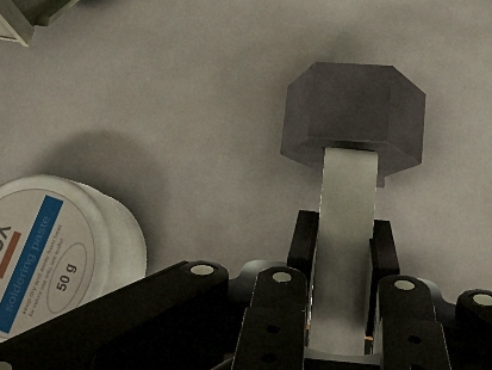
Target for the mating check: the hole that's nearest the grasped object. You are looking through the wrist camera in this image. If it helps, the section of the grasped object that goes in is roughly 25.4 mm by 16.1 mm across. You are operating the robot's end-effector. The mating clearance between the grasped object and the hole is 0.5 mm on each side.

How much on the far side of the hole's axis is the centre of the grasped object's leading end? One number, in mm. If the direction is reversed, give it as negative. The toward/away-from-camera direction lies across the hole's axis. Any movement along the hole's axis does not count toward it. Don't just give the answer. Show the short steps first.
Leading end at (349, 156), hole at (349, 159)
Gap along the axis ≈ 2.6 mm
Pushed straight in, it lands at (350, 148)
Its miss has a component of 11.1 px to the near side
Scale that way ≈ 0.85 px/mm
Offset = 11.1 / 0.85 = 13.1 mm
Answer: -13.1
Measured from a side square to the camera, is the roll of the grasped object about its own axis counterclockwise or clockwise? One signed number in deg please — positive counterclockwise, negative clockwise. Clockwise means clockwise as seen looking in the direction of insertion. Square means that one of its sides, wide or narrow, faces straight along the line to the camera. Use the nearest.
-3
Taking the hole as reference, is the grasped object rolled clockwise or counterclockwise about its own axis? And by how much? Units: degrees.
Clockwise, 6°
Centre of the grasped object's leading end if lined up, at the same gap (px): (349, 167)
